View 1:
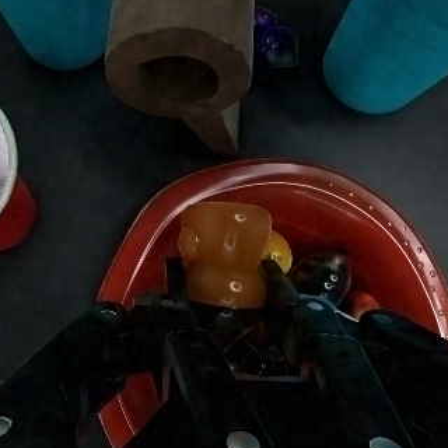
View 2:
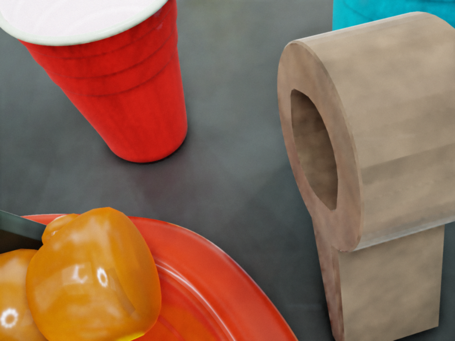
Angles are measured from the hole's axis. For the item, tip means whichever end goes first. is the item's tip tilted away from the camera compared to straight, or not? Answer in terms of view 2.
no

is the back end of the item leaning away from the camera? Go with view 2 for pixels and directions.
yes

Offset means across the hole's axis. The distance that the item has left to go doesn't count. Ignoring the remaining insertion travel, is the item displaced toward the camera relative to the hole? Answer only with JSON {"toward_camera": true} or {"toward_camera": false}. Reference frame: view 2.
{"toward_camera": true}

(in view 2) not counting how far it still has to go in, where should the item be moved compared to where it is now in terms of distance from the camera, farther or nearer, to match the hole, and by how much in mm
farther, 16.8 mm

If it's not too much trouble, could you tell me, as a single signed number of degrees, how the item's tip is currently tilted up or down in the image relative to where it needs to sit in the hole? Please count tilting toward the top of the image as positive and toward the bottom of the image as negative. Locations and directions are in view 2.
+8°

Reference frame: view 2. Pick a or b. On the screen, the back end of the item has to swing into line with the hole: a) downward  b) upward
b

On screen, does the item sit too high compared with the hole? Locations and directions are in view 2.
No

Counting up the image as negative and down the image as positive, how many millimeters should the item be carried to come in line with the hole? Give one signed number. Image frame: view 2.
-17.9 mm
